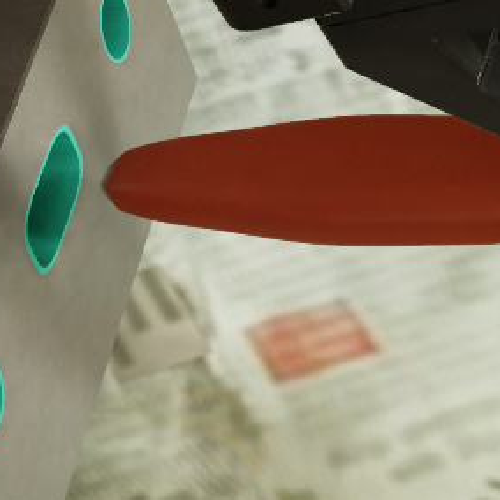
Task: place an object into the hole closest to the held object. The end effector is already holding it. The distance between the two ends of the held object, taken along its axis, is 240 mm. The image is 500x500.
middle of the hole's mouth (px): (54, 198)
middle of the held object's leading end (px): (106, 180)
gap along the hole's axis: 7.9 mm
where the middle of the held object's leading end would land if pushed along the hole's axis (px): (60, 182)
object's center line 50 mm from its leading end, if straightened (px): (413, 166)
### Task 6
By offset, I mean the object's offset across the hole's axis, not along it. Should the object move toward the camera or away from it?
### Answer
toward
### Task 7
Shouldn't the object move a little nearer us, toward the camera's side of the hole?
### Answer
Yes
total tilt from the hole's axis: 3°
